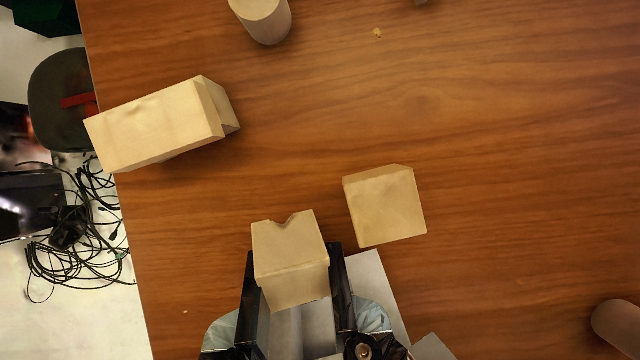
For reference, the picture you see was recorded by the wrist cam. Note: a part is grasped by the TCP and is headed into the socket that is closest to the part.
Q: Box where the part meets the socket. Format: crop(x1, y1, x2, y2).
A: crop(240, 190, 410, 360)
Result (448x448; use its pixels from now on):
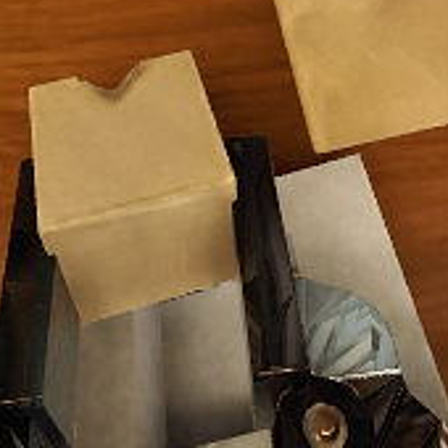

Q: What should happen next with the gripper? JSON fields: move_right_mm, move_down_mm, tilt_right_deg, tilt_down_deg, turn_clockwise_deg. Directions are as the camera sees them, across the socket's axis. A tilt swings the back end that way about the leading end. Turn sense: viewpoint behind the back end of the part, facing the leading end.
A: {"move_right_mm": 8.2, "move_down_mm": 11.5, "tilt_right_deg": -14, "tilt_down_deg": 2, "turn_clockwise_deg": 8}

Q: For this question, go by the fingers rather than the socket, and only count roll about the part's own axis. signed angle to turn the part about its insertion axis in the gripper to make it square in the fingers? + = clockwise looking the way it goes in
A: +10°

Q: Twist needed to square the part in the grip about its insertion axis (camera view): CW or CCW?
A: CW

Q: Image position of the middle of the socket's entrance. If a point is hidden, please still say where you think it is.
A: [219, 331]

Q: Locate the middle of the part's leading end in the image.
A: [145, 228]

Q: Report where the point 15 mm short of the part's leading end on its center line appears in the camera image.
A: [135, 181]

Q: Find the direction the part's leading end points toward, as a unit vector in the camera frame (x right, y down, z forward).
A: [0.06, 0.79, 0.61]

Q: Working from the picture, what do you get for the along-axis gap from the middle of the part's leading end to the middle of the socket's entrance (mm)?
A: 20.9

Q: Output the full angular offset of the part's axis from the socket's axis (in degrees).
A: 14
